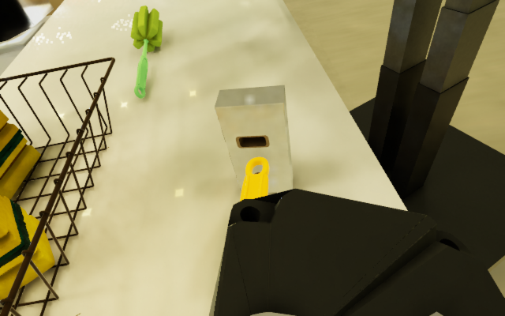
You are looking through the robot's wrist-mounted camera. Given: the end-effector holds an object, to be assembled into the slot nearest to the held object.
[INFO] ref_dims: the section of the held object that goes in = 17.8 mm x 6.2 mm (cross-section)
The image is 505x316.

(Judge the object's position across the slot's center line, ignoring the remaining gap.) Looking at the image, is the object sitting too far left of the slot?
No
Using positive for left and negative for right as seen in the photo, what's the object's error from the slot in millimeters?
-6.8 mm
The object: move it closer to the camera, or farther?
Farther
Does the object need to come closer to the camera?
No.
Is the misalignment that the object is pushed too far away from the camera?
No
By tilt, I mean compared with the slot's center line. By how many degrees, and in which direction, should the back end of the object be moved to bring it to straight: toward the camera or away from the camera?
7°, away from the camera
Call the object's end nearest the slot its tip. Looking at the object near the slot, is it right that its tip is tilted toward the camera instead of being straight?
No
